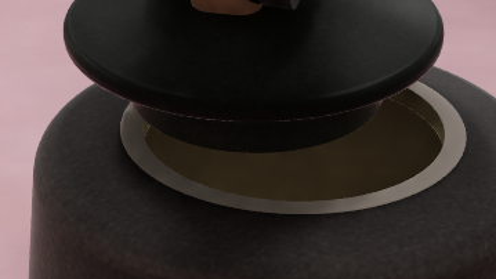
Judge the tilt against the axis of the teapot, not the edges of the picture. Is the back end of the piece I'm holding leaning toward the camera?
Yes.

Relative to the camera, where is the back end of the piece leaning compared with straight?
Toward the camera

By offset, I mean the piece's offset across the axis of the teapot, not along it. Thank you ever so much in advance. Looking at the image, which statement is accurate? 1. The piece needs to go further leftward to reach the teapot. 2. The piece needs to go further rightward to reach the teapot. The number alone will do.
2

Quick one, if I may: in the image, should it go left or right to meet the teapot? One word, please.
right

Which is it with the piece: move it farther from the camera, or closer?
Move it closer to the camera, 2.1 mm.

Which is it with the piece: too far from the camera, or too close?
Too far from the camera, 2.1 mm.

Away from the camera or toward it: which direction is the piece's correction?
Toward the camera.
